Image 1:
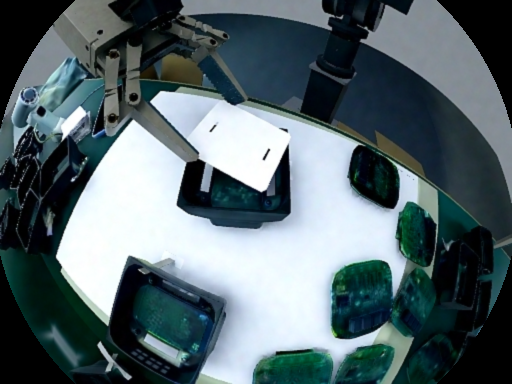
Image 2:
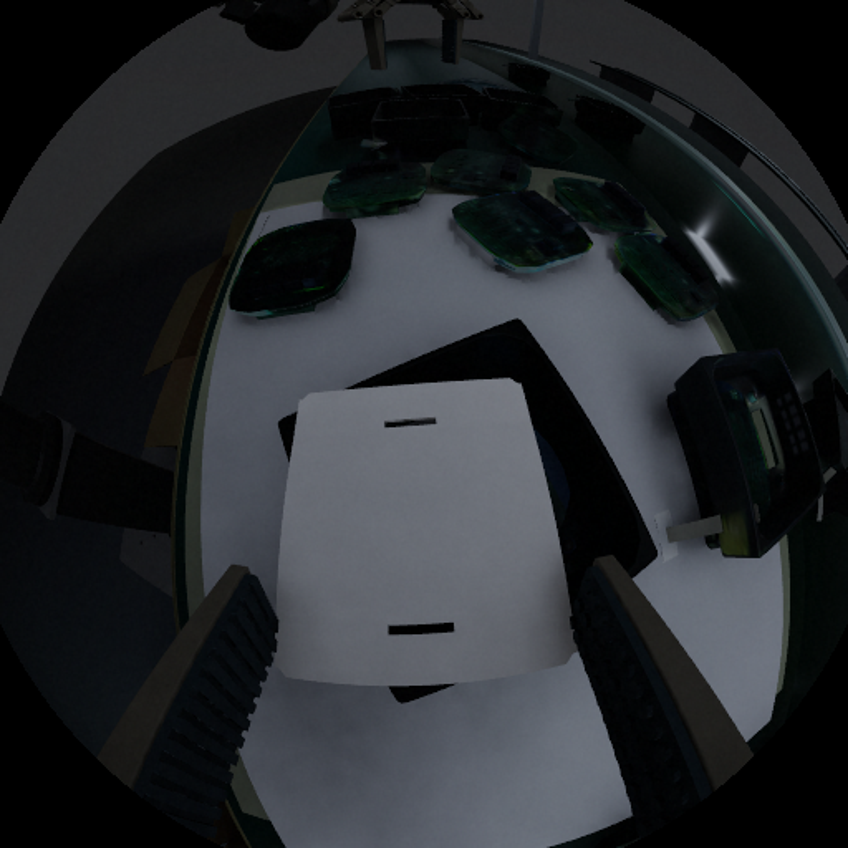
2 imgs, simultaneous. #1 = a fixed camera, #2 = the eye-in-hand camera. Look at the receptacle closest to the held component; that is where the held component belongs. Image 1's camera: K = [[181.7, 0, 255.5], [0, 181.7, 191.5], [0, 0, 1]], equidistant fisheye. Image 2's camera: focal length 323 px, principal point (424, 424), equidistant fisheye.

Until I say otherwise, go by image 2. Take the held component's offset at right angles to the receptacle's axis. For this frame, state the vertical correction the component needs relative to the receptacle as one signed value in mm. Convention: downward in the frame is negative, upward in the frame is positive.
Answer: +5.7 mm
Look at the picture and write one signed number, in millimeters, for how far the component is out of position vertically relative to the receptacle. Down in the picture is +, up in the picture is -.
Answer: +5.7 mm
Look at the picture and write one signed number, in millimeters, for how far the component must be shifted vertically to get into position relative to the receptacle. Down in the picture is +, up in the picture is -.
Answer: -5.7 mm
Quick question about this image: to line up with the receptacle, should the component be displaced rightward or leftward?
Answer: It should be displaced rightward.
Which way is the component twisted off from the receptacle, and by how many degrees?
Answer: Clockwise, 22°
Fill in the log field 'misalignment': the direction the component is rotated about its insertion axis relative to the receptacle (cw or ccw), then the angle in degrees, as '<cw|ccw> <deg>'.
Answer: cw 22
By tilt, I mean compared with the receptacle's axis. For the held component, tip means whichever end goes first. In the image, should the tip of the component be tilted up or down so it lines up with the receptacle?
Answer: up
